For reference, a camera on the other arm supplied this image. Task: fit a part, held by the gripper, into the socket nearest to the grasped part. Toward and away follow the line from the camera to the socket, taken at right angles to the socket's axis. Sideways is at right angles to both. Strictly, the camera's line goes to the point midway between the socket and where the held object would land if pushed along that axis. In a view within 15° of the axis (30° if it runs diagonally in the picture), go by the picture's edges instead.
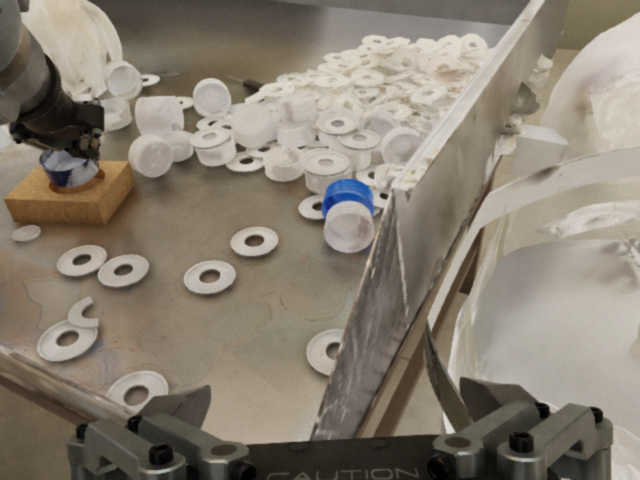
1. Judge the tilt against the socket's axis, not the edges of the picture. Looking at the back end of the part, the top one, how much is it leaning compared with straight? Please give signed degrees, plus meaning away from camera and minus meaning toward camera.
-9.8°
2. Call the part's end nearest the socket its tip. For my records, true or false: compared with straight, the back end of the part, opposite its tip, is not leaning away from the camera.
True
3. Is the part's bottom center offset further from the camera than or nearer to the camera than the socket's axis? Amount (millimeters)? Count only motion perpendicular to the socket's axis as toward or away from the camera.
Hard to tell from this view: somewhere between 1.0 mm nearer and 10.0 mm further. A closer look or another angle would help.
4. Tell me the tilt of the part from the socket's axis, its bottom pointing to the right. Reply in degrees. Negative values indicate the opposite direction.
4.5
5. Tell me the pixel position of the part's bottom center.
(74,172)
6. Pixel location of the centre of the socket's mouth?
(77,179)
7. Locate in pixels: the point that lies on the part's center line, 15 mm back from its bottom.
(70,162)
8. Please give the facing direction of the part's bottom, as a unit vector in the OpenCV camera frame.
[0.02, 0.67, 0.75]
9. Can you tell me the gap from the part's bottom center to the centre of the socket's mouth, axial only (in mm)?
9.2
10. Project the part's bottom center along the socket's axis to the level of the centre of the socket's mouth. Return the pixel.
(77,178)
